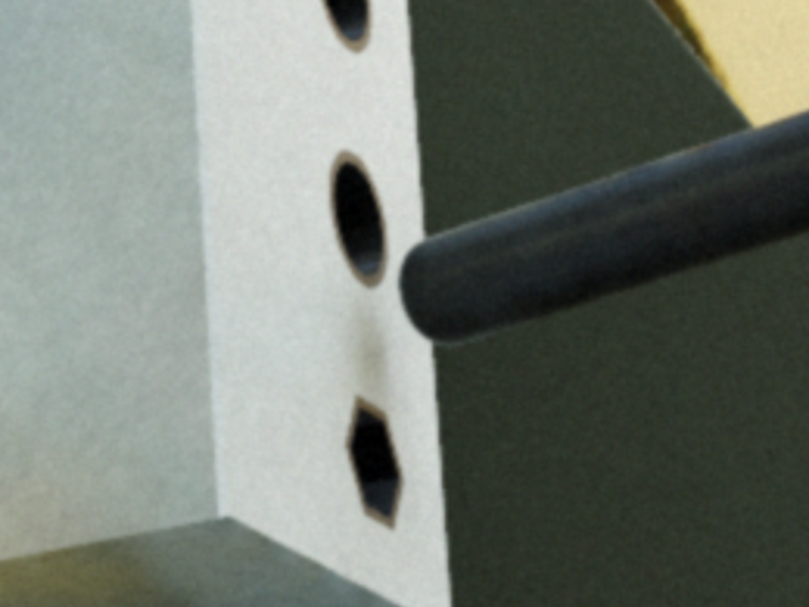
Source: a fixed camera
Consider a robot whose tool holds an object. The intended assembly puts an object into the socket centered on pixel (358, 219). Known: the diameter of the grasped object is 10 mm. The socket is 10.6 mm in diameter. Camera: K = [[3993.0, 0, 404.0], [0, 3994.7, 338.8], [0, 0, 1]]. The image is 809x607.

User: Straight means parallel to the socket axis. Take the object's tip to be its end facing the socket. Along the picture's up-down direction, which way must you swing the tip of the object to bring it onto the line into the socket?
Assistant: Upward

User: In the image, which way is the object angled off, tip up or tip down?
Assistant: Tip down

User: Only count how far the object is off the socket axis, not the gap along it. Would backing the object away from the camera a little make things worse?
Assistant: No

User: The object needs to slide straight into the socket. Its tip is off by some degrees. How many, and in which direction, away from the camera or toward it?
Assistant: 8 degrees, away from the camera.

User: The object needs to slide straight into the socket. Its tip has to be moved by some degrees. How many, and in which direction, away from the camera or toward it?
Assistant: 8 degrees, toward the camera.

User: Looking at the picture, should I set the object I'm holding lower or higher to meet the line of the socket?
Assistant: higher

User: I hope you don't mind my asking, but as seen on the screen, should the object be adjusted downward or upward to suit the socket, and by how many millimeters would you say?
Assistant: Upward, 8.3 mm

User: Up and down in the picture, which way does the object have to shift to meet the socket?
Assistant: Up
